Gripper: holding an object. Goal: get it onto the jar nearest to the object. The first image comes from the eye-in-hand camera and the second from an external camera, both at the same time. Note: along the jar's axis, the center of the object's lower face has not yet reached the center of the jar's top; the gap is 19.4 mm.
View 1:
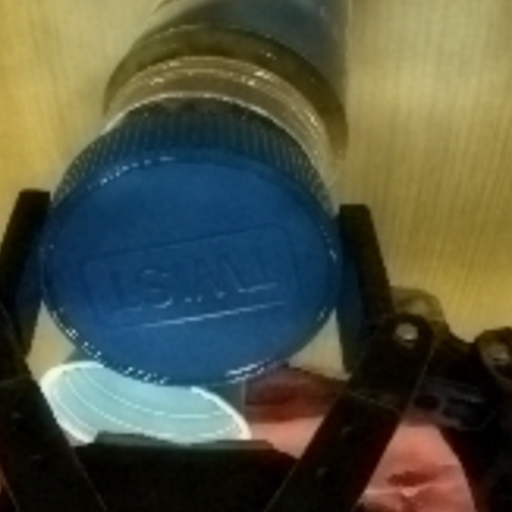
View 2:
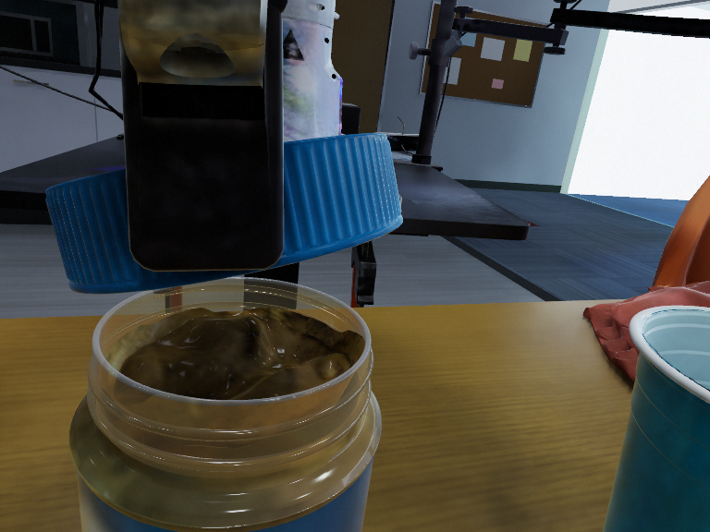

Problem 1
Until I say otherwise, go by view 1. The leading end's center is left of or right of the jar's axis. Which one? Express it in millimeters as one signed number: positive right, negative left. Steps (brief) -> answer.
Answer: Leading end at (191, 238), jar at (205, 186)
Gap along the axis ≈ 19.4 mm
Pushed straight on, it lands at (207, 188)
Its miss has a component of 2.4 px right
Scale that way ≈ 3.66 px/mm
Offset = 2.4 / 3.66 = 0.7 mm
Final answer: +0.7

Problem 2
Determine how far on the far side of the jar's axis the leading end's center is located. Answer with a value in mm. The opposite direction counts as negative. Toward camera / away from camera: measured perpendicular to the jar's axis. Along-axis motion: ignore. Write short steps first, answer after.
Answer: View 1: leading end at (191, 238), jar at (205, 186)
View 2: leading end at (247, 247), jar at (241, 324)
Let g be the gap along the axis, d the offset away from view 1's camera, and s the offset to the right in view 1
s ≈ 0.6 mm
In view 1 it looks 13.9 mm out along the axis: 0.7 g + 0.71 d = 13.9
In view 2 it looks 0.6 mm across the axis (right is positive): 0.99 d + 0.16 s = 0.6
Solving: g = 19.3 mm, d = 0.5 mm
Final answer: +0.5

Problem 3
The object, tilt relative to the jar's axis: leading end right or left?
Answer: left

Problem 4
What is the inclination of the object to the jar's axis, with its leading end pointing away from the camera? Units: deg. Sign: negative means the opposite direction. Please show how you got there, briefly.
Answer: Leading end at (191, 238)
10 mm back along its center line: (190, 260)
If it were straight, that would be at (181, 267)
The difference has a component of 7.0 px closer to the camera
At about 2.55 px/mm, that's 7.0 / 2.55 = 2.7 mm
Its tail end leans asin(2.7 / 10) = 16° that way, so its leading end points farther from the camera
Final answer: +16
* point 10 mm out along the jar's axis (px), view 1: (197, 211)
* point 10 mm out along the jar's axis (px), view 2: (242, 285)
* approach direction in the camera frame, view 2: [-0.12, 0.94, 0.33]
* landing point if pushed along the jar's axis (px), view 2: (243, 323)
